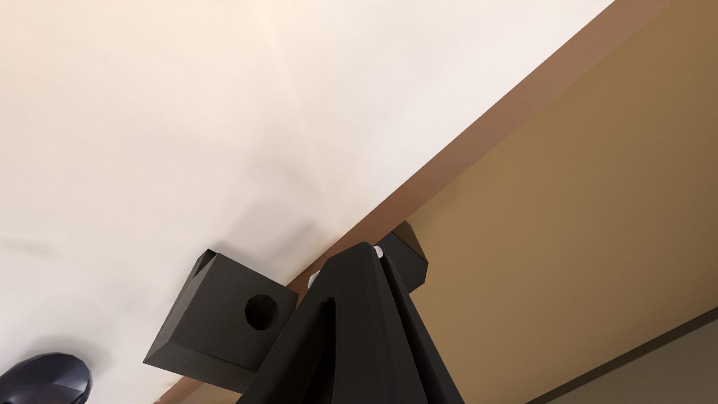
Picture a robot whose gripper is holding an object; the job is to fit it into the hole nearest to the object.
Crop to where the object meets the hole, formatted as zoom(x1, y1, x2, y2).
zoom(210, 200, 350, 340)
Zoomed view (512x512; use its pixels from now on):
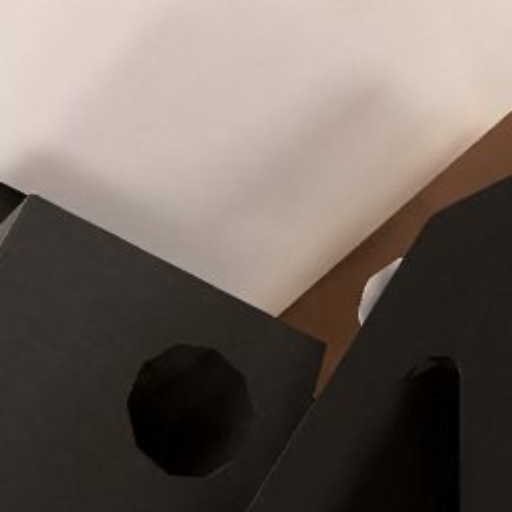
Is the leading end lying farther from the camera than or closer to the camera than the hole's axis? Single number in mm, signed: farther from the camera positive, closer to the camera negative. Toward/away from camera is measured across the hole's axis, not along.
7.3
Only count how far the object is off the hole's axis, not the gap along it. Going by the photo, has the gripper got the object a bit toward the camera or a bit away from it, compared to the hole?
A bit away from the camera, 7.3 mm.
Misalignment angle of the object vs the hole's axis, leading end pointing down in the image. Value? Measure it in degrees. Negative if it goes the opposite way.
-1.2
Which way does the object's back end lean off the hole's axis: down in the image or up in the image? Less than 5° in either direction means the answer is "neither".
neither
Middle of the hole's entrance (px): [193, 409]
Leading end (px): [378, 320]
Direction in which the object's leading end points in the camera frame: [-0.67, 0.50, 0.55]
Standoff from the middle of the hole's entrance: 16.1 mm
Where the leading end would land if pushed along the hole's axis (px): [270, 387]
